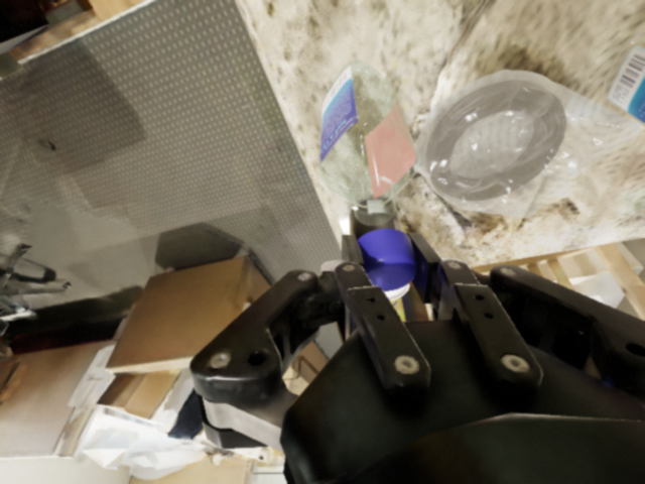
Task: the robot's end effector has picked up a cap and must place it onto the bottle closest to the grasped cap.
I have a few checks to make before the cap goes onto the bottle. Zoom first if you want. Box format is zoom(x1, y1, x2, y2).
zoom(300, 160, 430, 290)
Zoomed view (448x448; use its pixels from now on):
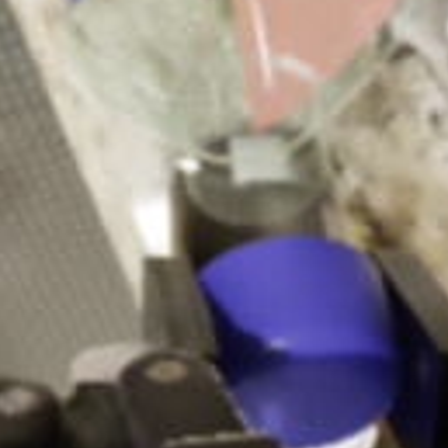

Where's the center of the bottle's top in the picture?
[257, 175]

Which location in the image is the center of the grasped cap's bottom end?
[280, 301]

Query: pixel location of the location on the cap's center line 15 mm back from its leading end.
[295, 380]

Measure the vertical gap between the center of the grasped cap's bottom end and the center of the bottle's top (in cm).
3.23

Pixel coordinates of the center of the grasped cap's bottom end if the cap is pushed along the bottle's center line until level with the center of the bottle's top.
[259, 165]

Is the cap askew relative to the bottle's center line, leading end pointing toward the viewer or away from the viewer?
toward

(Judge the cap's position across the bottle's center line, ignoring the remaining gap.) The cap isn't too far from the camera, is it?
No, it isn't.

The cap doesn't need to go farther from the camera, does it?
Yes, it does.

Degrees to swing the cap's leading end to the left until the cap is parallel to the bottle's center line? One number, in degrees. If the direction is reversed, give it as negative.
-1
